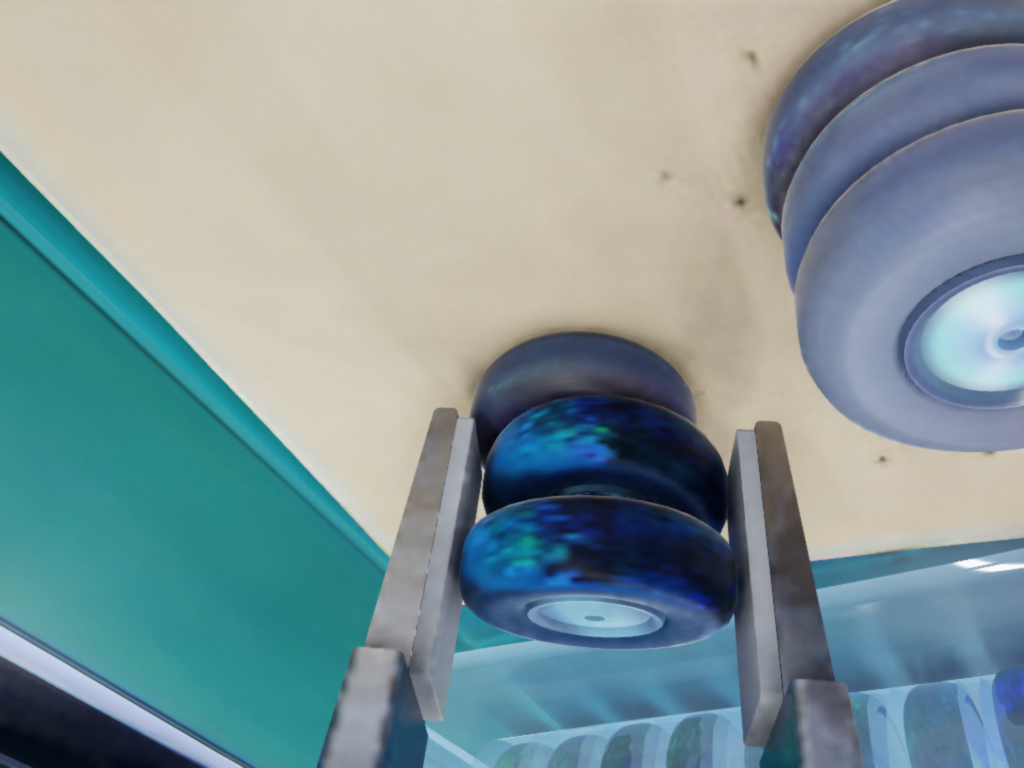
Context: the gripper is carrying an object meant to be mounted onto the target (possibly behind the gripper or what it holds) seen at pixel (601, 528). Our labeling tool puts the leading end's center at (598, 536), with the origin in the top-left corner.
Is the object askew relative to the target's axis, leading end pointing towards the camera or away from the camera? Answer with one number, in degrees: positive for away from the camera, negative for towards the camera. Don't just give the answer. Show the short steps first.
If it were straight, the object would be seen about 57° from end-on
It's seen about 70° from end-on
Its tail end leans 70 - 57 = 13° away from the camera, so its leading end points towards the camera
Final answer: -13
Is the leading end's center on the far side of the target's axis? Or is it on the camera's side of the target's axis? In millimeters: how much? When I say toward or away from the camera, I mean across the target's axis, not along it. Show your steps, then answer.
Leading end at (598, 536), target at (601, 528)
Gap along the axis ≈ 6.9 mm
Pushed straight on, it lands at (601, 502)
Its miss has a component of 25.2 px towards the camera
Scale that way ≈ 3.31 px/mm
Offset = 25.2 / 3.31 = 7.6 mm
Final answer: 7.6 mm to the camera's side
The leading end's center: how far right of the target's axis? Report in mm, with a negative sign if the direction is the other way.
-0.4
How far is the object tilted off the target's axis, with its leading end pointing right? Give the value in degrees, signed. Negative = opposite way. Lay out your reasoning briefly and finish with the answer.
Leading end at (598, 536)
10 mm back along its center line: (595, 596)
If it were straight, that would be at (595, 590)
The difference has a component of 1.2 px right
At about 6.35 px/mm, that's 1.2 / 6.35 = 0.2 mm
Its tail end leans asin(0.2 / 10) = 1° that way, so its leading end points left
Final answer: -1
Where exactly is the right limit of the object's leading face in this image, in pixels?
(724, 545)
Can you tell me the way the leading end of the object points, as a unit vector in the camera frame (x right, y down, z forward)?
[0.09, -0.87, 0.48]
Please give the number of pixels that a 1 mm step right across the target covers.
5.7
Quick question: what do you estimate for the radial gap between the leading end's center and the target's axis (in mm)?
7.6
